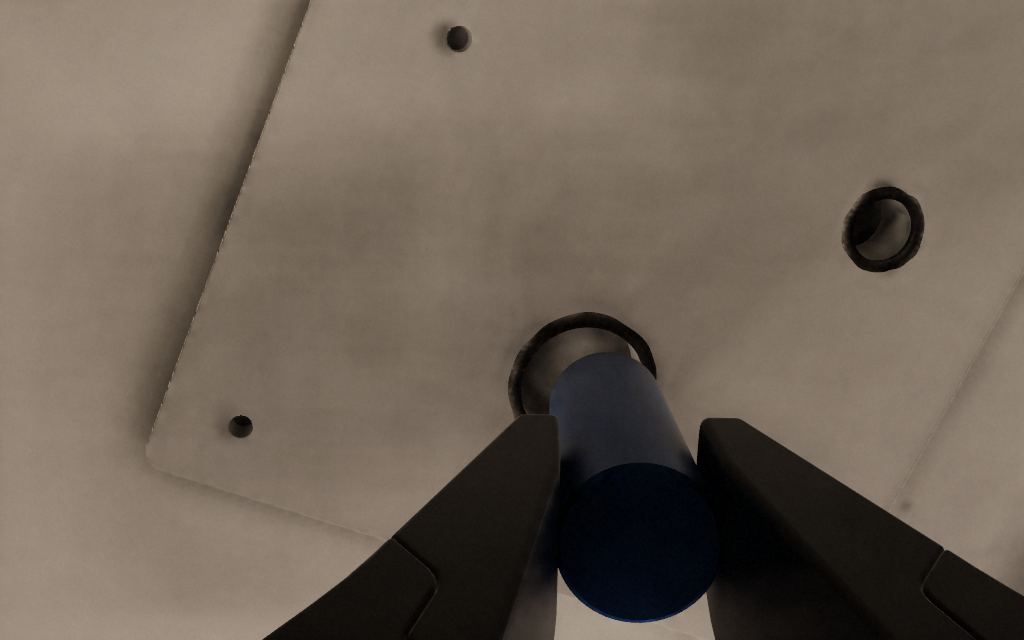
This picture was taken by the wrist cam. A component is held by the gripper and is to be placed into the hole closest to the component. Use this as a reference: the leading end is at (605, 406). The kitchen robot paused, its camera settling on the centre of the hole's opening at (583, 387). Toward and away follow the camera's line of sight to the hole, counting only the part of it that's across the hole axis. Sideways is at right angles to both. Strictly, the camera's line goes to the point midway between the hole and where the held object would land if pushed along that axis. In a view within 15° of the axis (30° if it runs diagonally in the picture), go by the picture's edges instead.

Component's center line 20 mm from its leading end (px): (616, 450)
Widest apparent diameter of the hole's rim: 126 px
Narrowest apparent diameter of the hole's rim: 115 px
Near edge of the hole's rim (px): (553, 336)
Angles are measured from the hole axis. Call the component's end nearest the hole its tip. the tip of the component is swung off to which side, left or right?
right
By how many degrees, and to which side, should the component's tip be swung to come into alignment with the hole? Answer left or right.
5 degrees, left
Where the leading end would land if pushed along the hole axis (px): (594, 388)
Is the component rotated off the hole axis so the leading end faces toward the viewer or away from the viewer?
Away
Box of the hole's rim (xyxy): [520, 327, 645, 445]
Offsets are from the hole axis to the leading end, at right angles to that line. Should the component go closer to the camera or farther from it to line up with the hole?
Closer
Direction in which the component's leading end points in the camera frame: [0.03, -0.18, 0.98]
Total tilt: 12°
